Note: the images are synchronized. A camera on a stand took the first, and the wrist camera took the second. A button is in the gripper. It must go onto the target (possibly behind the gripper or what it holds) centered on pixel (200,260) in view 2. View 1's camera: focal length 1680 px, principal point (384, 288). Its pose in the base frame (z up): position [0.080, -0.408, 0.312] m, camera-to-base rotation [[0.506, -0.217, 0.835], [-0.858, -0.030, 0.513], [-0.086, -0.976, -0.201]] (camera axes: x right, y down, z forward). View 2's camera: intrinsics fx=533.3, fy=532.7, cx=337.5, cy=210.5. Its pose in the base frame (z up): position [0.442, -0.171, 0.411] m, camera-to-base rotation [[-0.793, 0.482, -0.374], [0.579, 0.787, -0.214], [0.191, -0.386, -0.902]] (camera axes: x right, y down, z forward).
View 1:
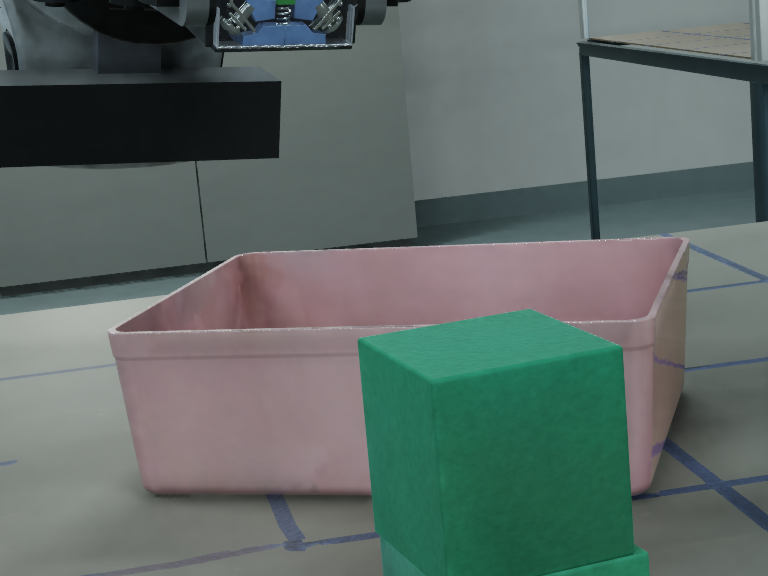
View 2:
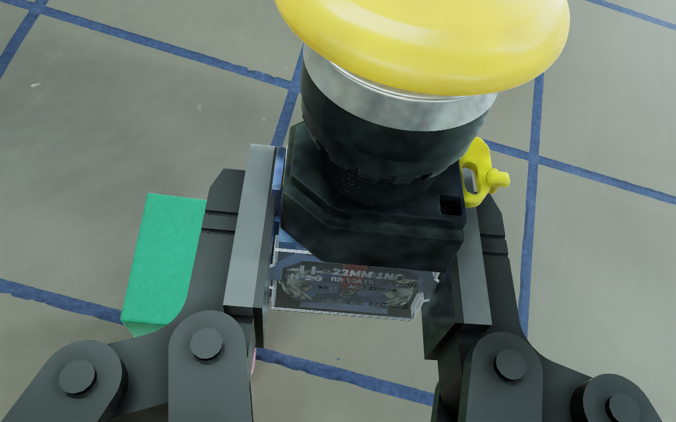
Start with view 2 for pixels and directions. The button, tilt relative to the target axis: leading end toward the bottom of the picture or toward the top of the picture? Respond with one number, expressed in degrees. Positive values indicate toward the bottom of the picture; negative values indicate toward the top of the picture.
13
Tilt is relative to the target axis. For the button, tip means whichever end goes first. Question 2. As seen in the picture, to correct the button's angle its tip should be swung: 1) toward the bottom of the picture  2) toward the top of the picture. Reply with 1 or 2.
2
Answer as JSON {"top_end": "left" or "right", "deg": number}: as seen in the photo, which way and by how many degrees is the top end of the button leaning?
{"top_end": "left", "deg": 4}
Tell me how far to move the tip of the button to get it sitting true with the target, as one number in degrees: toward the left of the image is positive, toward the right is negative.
4°
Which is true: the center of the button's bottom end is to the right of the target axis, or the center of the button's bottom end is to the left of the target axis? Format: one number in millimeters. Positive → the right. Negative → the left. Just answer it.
38.0
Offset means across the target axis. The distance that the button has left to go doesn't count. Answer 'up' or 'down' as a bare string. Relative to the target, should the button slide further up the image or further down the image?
up
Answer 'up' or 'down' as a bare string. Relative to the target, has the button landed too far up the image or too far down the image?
down
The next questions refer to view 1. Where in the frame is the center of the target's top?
(485, 341)
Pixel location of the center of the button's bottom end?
(269, 36)
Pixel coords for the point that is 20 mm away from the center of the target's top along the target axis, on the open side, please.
(478, 257)
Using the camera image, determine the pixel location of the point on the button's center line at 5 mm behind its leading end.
(269, 15)
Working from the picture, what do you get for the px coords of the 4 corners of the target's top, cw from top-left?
(355, 337), (531, 307), (625, 345), (430, 380)
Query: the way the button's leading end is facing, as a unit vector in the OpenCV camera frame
[-0.06, 0.92, 0.38]
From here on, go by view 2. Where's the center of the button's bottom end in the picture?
(344, 265)
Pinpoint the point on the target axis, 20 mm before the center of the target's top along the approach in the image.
(198, 241)
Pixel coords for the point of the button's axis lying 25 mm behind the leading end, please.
(360, 201)
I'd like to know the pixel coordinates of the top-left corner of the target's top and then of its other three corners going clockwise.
(146, 191), (272, 206), (258, 333), (118, 321)
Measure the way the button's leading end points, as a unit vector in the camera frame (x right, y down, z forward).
[-0.12, 0.59, 0.80]
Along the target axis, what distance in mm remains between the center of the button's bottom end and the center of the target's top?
74.4 mm
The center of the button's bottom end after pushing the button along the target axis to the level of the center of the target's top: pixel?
(302, 325)
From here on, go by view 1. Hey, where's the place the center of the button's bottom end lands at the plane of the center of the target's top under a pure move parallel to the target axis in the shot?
(300, 351)
